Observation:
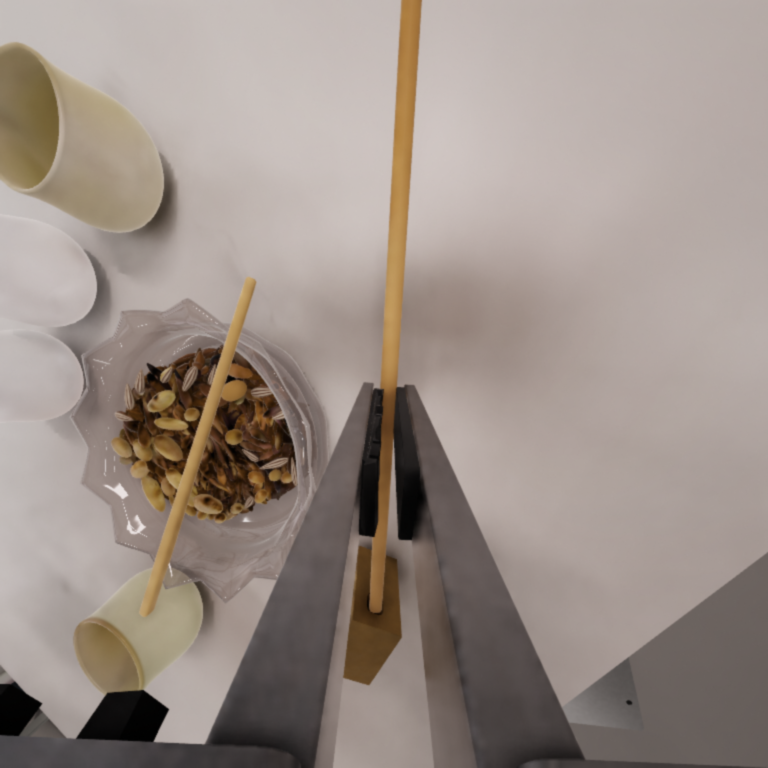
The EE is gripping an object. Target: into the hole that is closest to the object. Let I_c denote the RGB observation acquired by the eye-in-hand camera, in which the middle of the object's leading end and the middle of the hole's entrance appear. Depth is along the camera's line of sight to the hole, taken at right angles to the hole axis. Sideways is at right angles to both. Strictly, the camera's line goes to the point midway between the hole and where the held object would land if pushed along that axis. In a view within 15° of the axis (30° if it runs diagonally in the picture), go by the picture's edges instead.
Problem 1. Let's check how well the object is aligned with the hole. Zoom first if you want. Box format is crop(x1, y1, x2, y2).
crop(330, 570, 430, 670)
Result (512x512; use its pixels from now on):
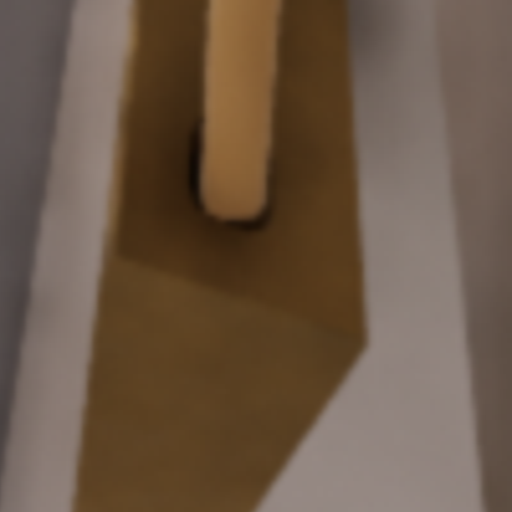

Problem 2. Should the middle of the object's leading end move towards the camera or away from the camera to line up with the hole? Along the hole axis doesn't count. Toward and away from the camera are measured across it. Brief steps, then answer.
Leading end at (233, 185), hole at (231, 171)
Gap along the axis ≈ 2.0 mm
Pushed straight in, it lands at (225, 198)
Its miss has a component of 23.2 px towards the camera
Scale that way ≈ 8.6 px/mm
Offset = 23.2 / 8.6 = 2.7 mm
Answer: away

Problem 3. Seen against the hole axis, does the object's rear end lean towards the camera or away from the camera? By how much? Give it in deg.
16° towards

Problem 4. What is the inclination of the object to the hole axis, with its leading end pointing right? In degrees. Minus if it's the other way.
16

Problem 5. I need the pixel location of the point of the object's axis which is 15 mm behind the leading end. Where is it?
(238, 94)

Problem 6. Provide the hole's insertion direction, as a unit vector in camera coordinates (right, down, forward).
[-0.42, 0.88, 0.23]

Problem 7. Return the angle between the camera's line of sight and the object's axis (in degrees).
28

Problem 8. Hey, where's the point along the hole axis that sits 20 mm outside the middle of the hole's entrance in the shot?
(308, 46)

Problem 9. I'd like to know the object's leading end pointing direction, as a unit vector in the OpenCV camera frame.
[-0.05, 0.94, 0.34]

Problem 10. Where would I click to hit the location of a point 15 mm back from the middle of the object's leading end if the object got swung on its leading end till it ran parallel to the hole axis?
(291, 90)
